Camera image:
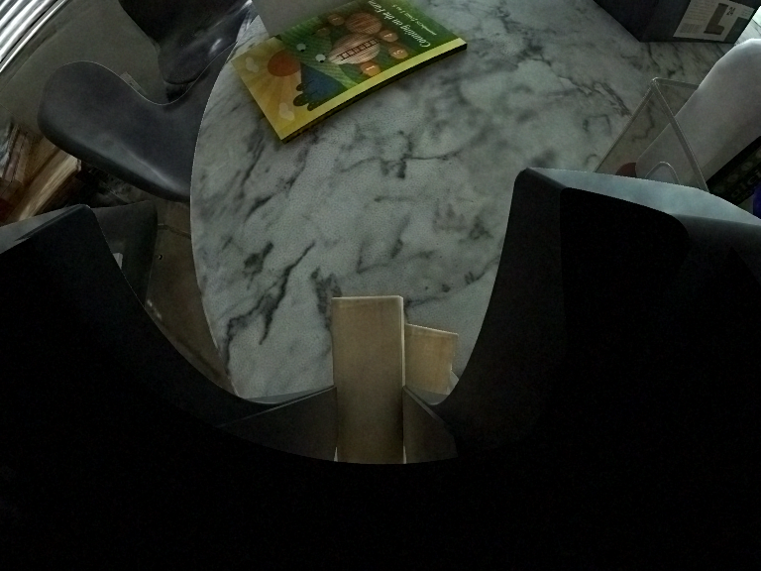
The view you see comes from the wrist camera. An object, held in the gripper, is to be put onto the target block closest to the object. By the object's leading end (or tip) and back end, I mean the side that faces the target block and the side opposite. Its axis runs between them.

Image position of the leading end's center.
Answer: (373, 395)
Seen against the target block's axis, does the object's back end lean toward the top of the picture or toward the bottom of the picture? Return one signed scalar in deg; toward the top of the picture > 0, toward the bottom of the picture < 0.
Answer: -10
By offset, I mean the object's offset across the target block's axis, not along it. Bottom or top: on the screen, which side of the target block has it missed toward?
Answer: top
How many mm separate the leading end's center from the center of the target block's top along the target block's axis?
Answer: Unclear from nearly end-on: about 6 to 23 mm. A look from the side would settle it.
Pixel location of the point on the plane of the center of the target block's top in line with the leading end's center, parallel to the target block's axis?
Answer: (380, 392)
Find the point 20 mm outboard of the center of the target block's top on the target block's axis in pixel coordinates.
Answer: (409, 418)
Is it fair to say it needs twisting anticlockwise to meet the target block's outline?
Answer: No
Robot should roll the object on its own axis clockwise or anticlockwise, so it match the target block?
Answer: clockwise
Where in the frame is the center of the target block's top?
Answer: (412, 412)
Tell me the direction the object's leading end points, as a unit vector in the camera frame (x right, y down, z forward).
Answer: [0.13, 0.07, 0.99]
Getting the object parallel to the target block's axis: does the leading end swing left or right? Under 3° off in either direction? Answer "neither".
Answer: neither
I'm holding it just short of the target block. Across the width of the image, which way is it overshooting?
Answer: To the left.
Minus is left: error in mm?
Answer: -13.9 mm
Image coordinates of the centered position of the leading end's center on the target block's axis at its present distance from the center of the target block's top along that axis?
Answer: (410, 417)
